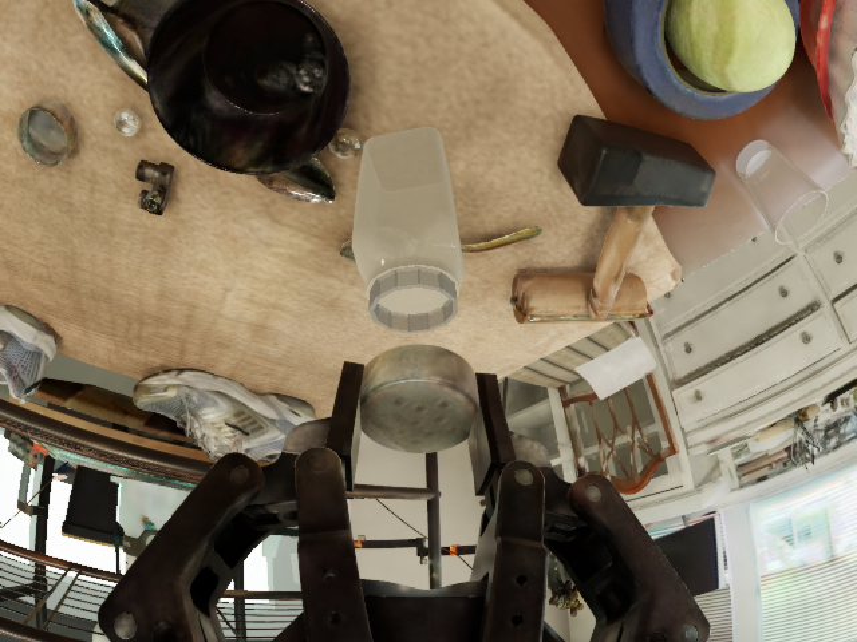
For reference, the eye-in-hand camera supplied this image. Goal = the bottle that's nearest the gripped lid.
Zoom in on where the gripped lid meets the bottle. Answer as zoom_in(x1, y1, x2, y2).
zoom_in(280, 170, 540, 430)
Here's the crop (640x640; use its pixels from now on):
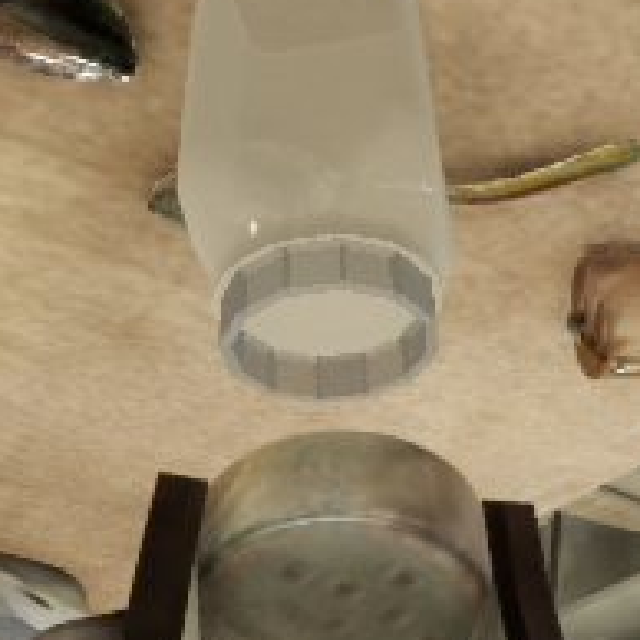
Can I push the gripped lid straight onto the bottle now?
Not yet. Swing the gripped lid's rear end 3 degrees to the right and 22 degrees further from the camera, pivoting on its leading end. Move the gripped lid 1.6 mm further from the camera. Then push it straight on.
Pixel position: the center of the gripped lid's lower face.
(340, 533)
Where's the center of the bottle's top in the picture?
(330, 349)
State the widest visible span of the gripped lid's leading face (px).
288
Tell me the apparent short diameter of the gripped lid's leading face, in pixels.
196
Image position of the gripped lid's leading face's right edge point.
(484, 528)
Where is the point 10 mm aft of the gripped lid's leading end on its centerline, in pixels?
(340, 587)
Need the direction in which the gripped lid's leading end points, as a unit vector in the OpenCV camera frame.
[-0.02, -0.59, 0.80]
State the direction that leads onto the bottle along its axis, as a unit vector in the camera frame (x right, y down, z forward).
[-0.07, -0.85, 0.52]
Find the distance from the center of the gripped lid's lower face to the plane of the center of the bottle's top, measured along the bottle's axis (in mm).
32.2
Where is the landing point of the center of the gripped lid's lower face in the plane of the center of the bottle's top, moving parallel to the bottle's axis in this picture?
(329, 343)
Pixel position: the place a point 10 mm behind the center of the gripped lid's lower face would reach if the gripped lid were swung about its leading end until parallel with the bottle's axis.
(344, 600)
